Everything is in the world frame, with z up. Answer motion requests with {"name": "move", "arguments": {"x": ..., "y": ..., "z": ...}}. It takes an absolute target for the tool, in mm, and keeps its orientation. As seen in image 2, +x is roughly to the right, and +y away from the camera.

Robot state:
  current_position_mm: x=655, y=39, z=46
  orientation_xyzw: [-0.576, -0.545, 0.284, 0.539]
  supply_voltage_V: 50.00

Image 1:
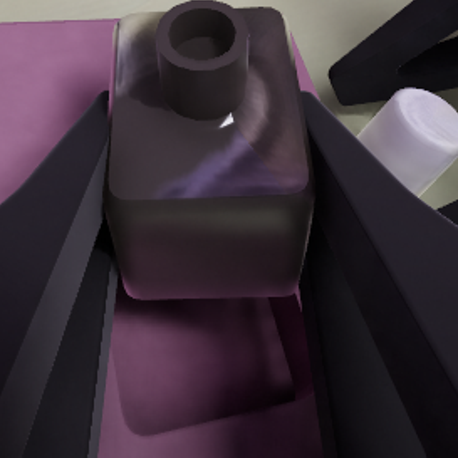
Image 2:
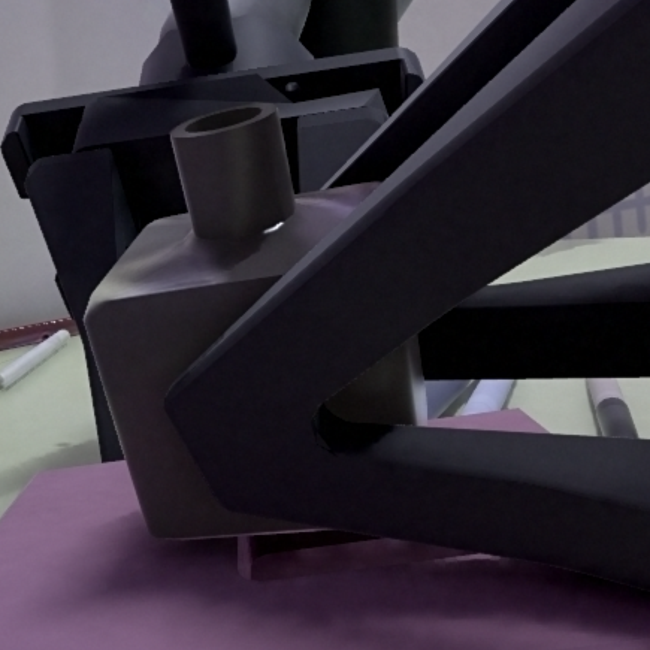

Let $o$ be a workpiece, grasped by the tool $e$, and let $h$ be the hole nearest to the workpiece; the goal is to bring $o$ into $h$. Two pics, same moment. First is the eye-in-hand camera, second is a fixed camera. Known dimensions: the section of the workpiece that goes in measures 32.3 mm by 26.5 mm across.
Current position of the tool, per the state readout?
x=655, y=39, z=46
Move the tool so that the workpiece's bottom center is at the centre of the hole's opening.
{"name": "move", "arguments": {"x": 665, "y": 36, "z": 41}}
